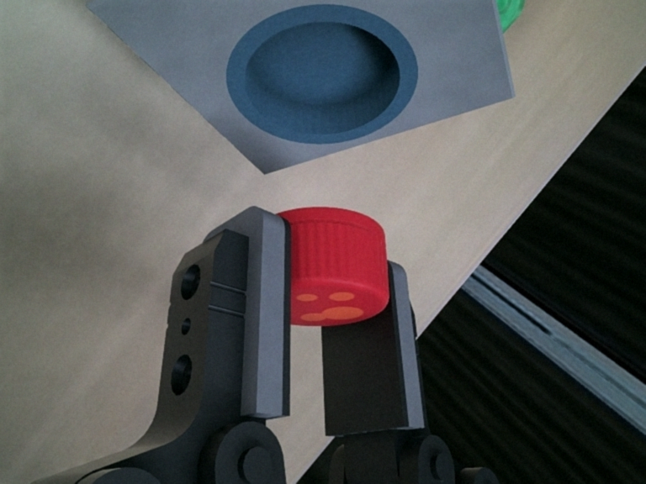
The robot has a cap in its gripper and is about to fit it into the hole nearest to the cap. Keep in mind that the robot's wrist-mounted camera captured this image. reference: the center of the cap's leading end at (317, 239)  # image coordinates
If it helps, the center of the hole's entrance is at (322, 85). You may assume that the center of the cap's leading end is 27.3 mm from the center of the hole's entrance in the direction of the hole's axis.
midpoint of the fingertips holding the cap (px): (307, 278)
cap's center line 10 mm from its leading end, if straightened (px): (318, 281)
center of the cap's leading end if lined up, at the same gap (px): (326, 196)

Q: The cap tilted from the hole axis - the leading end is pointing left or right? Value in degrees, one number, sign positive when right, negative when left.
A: 0.4
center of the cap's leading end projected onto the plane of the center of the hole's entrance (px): (314, 138)
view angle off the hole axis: 46.6°
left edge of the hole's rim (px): (245, 88)

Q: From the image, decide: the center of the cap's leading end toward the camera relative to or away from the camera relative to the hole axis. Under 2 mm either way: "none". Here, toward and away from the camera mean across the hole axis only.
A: away

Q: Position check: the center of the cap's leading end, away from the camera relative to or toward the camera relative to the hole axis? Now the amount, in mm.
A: away, 17.7 mm
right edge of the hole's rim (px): (399, 83)
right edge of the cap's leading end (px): (384, 237)
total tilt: 1.0°
